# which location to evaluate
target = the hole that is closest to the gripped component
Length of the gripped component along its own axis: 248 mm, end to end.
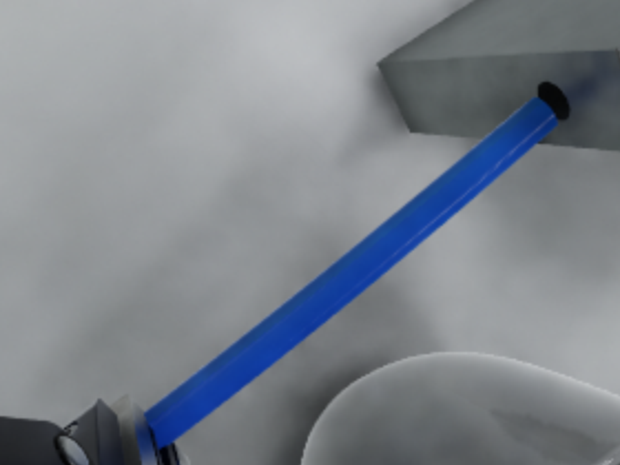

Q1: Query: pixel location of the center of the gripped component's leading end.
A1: (544, 111)
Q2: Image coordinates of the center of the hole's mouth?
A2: (553, 101)
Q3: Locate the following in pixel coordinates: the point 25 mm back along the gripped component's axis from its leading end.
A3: (460, 182)
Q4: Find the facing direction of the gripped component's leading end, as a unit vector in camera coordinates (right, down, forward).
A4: [0.78, -0.61, 0.13]
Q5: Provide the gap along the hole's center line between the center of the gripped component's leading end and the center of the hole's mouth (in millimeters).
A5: 2.4
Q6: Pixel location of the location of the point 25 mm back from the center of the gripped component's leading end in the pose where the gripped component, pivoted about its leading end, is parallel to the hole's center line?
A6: (465, 175)
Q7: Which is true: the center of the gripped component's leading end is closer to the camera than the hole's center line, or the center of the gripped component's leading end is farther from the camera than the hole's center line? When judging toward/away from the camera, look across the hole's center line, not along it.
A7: farther
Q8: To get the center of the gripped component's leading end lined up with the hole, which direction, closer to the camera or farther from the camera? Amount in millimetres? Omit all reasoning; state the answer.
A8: 1.7 mm closer
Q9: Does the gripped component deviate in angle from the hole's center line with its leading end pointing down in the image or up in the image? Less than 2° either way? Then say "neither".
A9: neither
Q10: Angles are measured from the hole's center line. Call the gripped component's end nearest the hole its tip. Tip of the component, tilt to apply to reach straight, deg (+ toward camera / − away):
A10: -10°
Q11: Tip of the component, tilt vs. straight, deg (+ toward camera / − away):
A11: 10°
